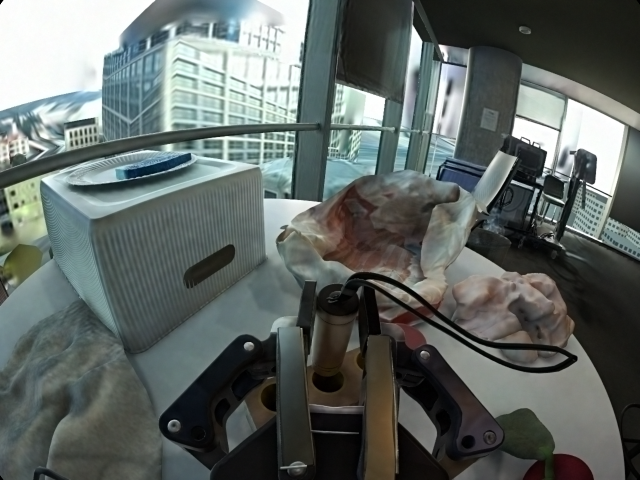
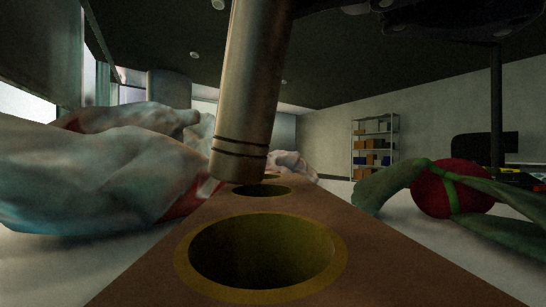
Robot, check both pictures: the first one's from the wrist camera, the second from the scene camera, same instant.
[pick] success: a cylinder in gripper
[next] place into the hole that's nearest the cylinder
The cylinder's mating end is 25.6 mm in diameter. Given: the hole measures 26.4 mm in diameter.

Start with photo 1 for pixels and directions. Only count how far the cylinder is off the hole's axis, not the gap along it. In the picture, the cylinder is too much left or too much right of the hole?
Too much left

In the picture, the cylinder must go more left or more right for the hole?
More right

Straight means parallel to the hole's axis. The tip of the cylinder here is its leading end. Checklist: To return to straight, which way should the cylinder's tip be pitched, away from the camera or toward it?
The tip should be pitched 12° toward the camera.

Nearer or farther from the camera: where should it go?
nearer

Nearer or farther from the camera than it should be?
farther
